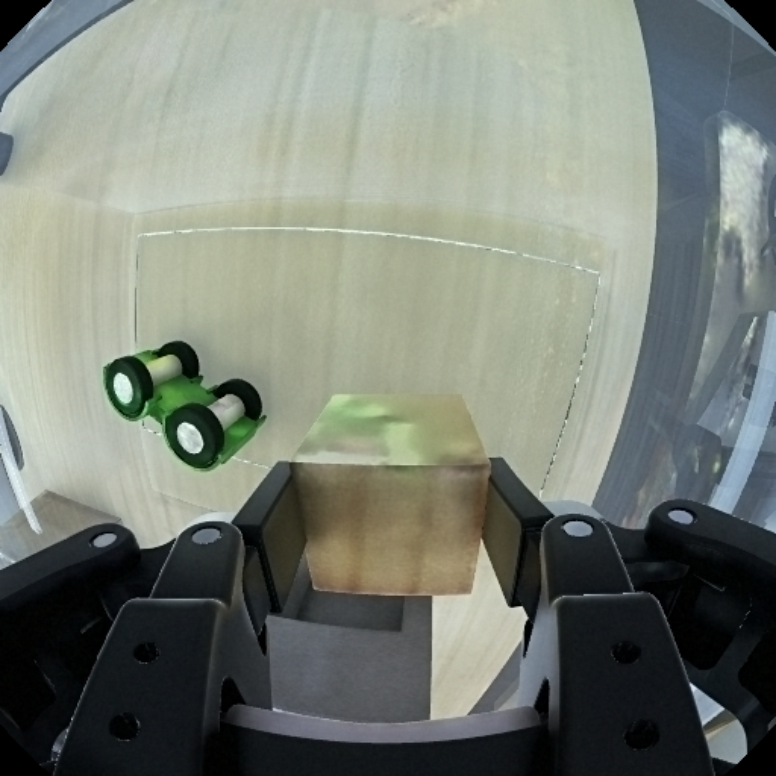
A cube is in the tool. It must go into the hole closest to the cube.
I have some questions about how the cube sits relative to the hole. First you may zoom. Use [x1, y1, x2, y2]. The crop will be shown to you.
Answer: [240, 310, 680, 750]
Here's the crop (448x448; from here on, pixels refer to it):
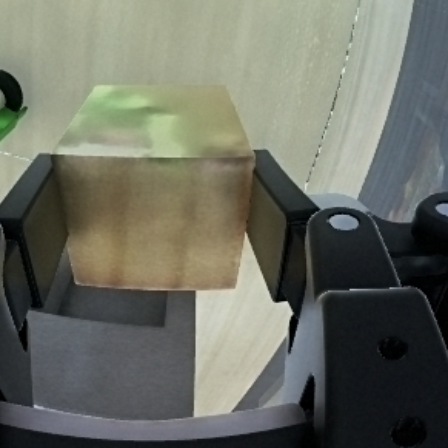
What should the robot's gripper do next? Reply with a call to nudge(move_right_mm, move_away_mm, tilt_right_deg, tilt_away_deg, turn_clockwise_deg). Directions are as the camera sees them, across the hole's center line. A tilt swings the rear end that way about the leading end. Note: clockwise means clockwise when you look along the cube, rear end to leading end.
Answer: nudge(-19.8, 7.1, 0, 1, 2)
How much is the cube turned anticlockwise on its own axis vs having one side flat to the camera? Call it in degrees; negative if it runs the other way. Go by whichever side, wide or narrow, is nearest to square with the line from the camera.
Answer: -3
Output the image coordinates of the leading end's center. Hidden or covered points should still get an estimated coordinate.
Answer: (158, 234)
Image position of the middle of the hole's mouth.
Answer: (107, 269)
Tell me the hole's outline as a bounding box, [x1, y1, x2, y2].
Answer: [28, 223, 172, 327]
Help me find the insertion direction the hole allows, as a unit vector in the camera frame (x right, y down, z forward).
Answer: [0.02, 0.96, 0.28]
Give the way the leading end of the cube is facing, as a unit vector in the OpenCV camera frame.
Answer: [0.02, 0.96, 0.29]
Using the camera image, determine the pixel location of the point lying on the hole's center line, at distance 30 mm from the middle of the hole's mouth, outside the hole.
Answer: (100, 211)
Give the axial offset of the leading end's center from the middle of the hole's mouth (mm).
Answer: 23.6
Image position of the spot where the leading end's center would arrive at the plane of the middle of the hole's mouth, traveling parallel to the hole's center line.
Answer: (159, 279)
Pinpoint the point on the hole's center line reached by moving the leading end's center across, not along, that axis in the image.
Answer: (102, 225)
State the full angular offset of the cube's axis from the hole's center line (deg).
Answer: 1
